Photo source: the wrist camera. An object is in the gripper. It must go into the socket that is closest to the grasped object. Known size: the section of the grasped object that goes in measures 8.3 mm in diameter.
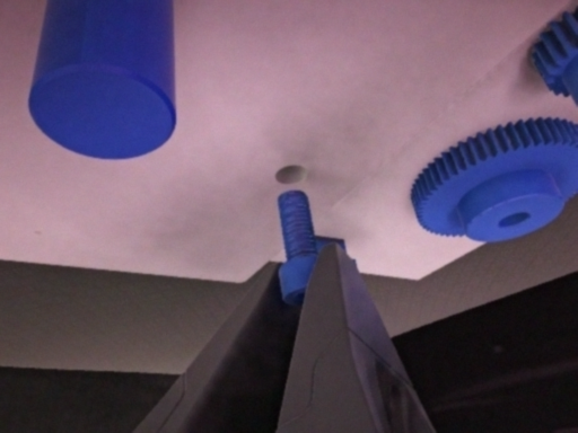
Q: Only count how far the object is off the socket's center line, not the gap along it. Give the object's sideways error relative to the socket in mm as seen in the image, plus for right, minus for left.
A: -0.8 mm

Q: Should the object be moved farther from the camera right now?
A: Yes

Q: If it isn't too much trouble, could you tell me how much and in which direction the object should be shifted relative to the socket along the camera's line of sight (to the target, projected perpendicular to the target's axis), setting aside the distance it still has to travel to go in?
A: 2.4 mm away from the camera

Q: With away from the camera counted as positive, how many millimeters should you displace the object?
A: 2.4 mm
